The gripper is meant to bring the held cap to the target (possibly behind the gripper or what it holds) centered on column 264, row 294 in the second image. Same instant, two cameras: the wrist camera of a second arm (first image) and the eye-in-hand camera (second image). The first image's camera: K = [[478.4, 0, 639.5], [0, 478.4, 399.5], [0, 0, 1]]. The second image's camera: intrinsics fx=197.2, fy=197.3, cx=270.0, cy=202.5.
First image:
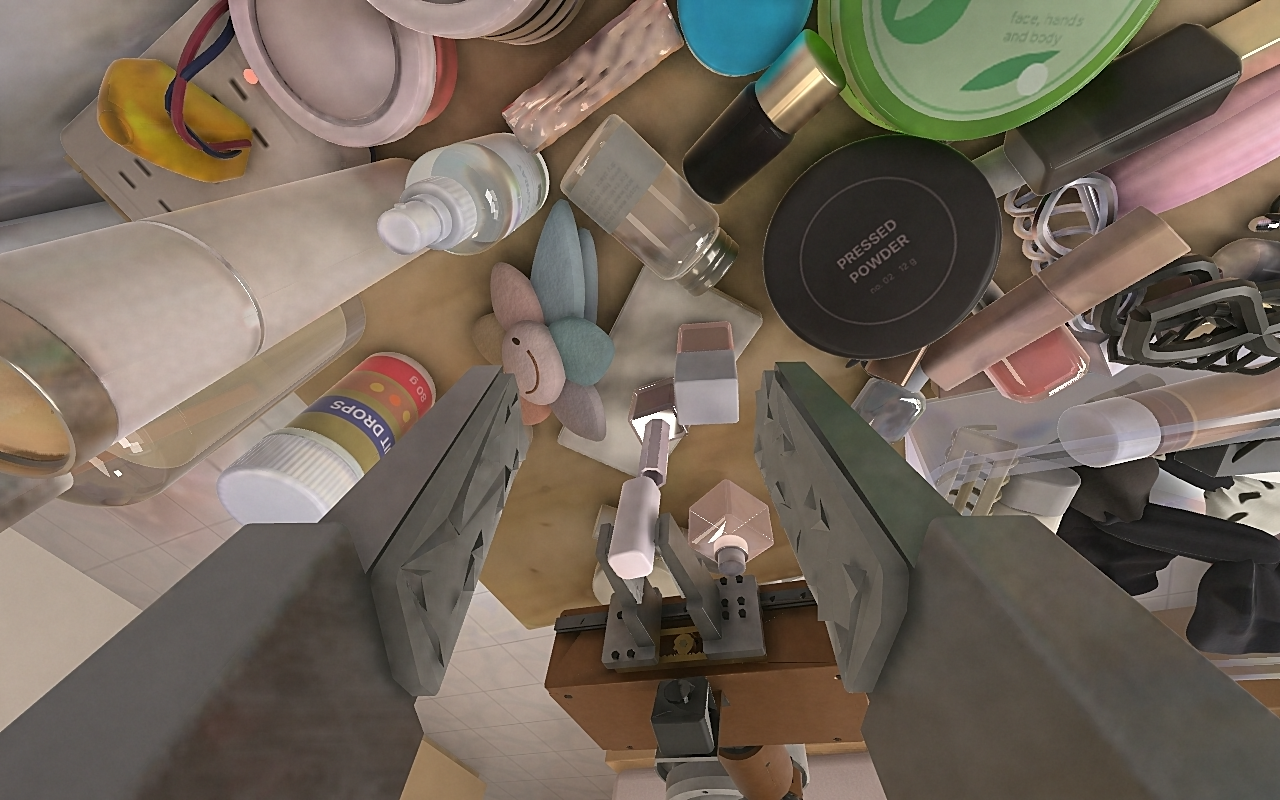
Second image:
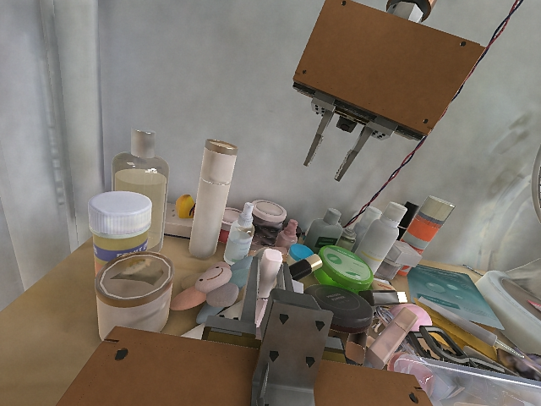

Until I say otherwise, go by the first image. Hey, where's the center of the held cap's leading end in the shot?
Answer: (641, 490)
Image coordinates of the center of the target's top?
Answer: (651, 478)
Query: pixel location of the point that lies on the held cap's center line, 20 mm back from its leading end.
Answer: (636, 521)
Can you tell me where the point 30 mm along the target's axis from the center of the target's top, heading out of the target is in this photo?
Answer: (645, 526)
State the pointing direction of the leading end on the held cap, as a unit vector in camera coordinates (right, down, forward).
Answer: [0.11, -0.54, 0.84]
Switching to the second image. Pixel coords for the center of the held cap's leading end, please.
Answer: (260, 290)
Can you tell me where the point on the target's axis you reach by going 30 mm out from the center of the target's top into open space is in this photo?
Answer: (273, 271)
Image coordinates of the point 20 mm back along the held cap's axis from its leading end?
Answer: (266, 274)
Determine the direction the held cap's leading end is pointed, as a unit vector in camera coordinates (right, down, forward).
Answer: [-0.28, 0.89, 0.36]
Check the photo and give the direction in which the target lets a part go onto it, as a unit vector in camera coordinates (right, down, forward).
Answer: [-0.28, 0.89, 0.37]
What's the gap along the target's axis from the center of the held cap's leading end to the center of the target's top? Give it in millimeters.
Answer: 5.2 mm
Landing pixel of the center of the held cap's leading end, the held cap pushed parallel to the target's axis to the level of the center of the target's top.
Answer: (259, 294)
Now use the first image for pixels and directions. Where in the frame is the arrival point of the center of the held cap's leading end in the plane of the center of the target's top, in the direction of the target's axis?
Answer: (642, 482)
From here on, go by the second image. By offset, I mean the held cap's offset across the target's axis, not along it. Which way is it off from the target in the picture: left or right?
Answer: Left
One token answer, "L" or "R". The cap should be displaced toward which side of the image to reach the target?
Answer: R
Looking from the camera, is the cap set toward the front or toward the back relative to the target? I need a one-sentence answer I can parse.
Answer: It is set toward the front.
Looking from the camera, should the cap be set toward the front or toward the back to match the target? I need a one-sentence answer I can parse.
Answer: It should be set toward the back.
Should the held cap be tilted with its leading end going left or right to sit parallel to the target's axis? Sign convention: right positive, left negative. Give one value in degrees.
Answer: 0
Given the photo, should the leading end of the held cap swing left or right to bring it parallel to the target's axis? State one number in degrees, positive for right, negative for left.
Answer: 0
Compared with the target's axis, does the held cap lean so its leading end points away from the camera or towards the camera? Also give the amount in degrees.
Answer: 1° towards
